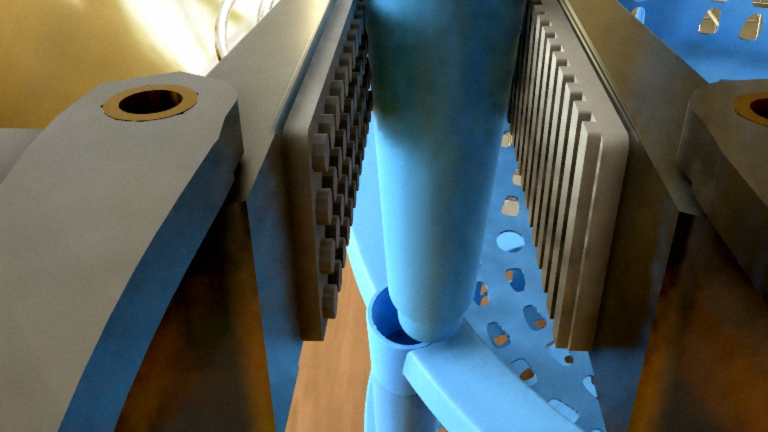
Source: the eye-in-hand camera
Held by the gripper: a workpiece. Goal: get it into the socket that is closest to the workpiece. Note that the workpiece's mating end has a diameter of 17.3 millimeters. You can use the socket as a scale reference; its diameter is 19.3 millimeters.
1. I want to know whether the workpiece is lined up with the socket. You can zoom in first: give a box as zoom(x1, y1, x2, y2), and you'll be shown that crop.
zoom(280, 110, 570, 400)
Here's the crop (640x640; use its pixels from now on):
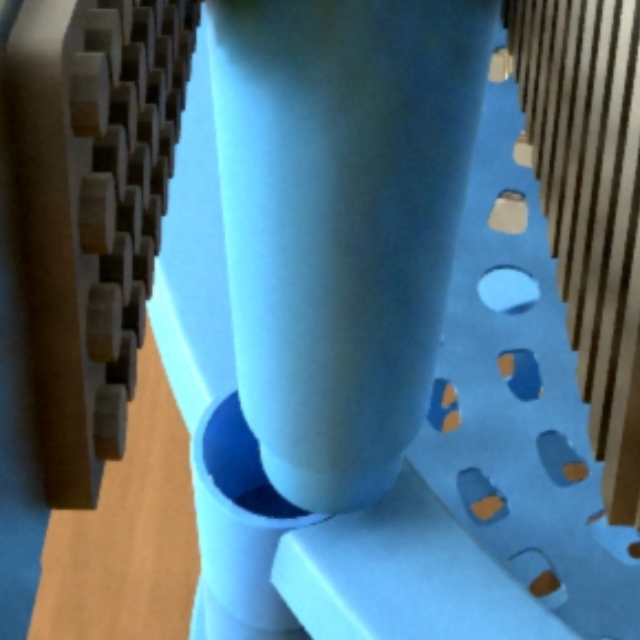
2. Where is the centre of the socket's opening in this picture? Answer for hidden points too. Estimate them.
[283, 446]
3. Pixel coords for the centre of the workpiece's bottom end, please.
[331, 448]
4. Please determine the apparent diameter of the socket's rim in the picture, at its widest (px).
158
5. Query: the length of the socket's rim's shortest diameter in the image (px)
137
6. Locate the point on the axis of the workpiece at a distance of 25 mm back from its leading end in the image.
[335, 359]
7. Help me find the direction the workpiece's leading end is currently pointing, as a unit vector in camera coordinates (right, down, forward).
[0.04, 0.50, 0.87]
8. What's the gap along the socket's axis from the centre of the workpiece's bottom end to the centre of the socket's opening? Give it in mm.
4 mm
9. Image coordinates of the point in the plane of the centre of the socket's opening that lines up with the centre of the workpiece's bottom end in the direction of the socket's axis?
[330, 464]
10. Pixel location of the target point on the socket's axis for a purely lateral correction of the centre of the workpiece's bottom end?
[283, 430]
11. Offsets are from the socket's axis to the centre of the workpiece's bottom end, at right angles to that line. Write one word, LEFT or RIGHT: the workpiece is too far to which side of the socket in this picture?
RIGHT
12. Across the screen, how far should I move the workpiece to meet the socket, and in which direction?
6 mm to the left
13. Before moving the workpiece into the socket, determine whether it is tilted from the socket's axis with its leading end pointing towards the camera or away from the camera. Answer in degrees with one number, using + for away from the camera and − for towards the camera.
8
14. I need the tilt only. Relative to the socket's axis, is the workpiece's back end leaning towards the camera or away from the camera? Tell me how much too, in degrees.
8 degrees towards
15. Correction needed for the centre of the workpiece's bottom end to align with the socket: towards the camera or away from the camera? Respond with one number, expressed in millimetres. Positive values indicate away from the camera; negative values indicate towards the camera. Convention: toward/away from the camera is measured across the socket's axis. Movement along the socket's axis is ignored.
2
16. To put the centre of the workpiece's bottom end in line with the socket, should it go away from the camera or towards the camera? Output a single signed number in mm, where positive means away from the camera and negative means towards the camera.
2
